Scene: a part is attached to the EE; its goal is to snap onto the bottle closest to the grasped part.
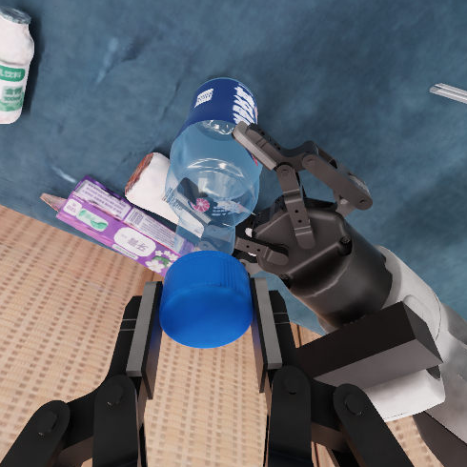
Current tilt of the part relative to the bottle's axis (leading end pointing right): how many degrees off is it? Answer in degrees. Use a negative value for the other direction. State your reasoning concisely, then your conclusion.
Leading end at (206, 282)
20 mm back along its center line: (206, 319)
If it were straight, that would be at (202, 324)
The difference has a component of 3.6 px right
At about 2.35 px/mm, that's 3.6 / 2.35 = 1.5 mm
Its back end leans asin(1.5 / 20) = 4° that way, so its leading end points left
So: -4
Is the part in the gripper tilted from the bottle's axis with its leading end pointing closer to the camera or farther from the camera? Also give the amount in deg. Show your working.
Leading end at (206, 282)
20 mm back along its center line: (206, 319)
If it were straight, that would be at (202, 324)
The difference has a component of 3.9 px closer to the camera
At about 1.25 px/mm, that's 3.9 / 1.25 = 3.1 mm
Its back end leans asin(3.1 / 20) = 9° that way, so its leading end points farther from the camera
So: 9° farther
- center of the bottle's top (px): (203, 245)
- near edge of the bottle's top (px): (206, 224)
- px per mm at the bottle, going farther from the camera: 1.2
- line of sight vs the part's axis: 47°
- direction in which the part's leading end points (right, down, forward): [-0.05, -0.43, 0.90]
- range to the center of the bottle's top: 17.6 cm
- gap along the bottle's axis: 24.4 mm
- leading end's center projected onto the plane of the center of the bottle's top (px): (211, 242)
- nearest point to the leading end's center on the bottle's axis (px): (198, 285)
